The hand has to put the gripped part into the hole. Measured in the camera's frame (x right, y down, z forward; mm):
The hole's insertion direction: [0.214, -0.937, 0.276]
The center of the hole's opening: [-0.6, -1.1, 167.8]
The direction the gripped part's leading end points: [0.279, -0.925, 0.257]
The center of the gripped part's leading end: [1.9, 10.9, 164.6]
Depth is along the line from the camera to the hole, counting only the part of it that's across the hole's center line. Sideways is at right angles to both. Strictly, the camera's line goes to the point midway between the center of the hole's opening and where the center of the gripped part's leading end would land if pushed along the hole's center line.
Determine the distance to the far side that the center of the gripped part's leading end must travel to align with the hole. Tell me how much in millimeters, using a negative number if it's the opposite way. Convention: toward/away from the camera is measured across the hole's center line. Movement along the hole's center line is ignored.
-0.1

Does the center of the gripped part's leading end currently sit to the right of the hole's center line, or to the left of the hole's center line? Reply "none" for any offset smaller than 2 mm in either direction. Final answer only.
right

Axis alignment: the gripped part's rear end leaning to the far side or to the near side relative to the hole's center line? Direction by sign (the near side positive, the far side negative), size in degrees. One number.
-1

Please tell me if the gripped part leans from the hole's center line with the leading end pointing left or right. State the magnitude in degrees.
right, 4°
